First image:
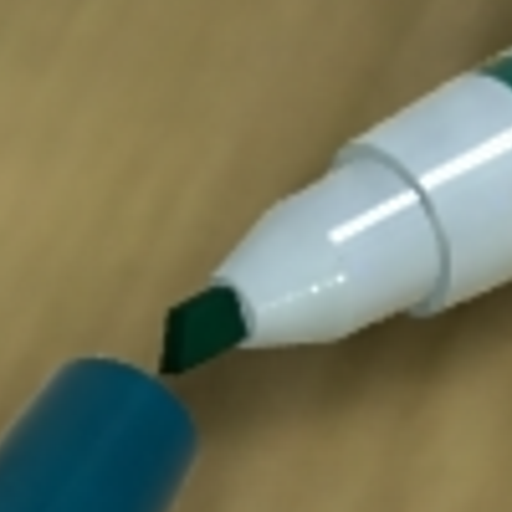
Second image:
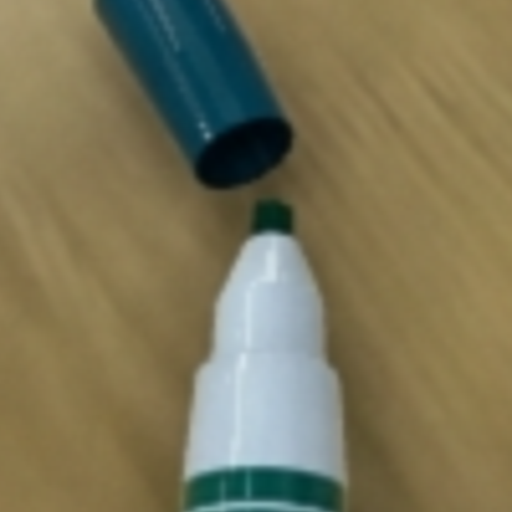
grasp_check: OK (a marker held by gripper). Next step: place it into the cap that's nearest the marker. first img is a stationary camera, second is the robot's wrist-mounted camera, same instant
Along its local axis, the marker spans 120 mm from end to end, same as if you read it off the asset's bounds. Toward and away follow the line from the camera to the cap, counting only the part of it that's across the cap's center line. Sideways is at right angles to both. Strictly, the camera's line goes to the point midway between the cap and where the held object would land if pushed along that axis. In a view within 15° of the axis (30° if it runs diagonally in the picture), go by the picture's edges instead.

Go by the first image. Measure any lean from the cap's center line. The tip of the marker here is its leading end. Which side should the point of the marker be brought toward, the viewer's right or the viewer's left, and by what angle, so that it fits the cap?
The viewer's right, 25°

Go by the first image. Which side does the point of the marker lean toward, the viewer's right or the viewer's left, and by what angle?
The viewer's left, 25°
